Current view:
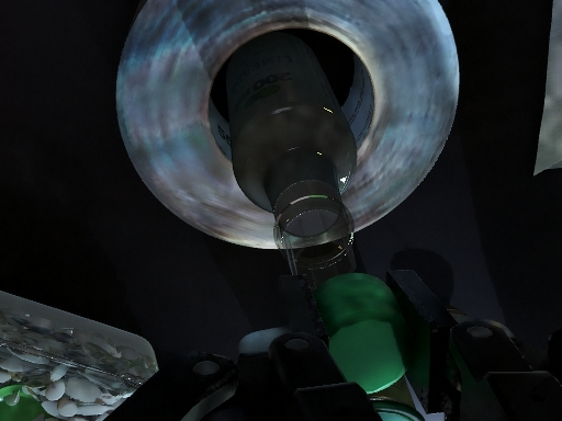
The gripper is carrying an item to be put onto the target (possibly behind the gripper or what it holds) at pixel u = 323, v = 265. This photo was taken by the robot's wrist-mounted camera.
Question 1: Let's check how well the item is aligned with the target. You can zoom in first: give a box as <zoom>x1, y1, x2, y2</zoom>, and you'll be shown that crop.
<zoom>220, 170, 440, 390</zoom>
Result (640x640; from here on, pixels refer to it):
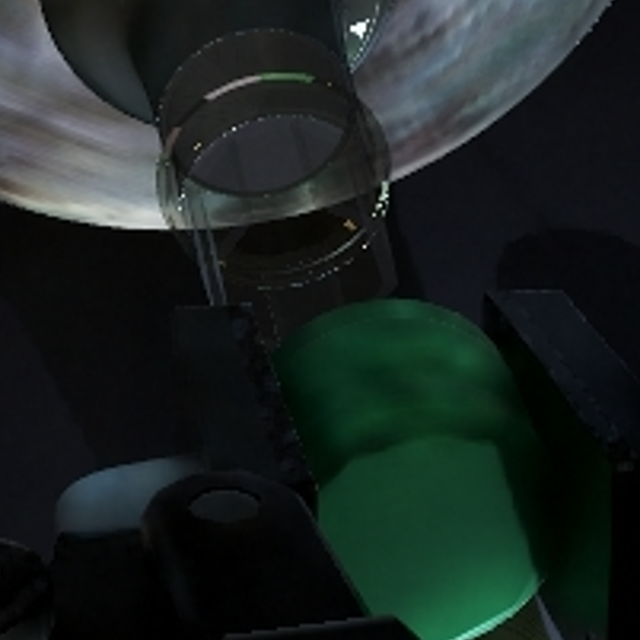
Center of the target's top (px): (300, 277)
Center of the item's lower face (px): (376, 412)
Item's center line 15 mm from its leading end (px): (412, 517)
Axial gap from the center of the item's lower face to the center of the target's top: 20.3 mm
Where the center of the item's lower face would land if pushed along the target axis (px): (337, 279)

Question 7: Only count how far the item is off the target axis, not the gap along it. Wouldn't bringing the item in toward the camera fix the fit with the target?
Yes

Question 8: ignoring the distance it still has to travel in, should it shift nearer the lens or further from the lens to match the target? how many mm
nearer the lens, 1.5 mm

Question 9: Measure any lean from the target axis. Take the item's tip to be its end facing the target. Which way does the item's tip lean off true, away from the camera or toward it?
Away

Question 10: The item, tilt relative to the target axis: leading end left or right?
Left
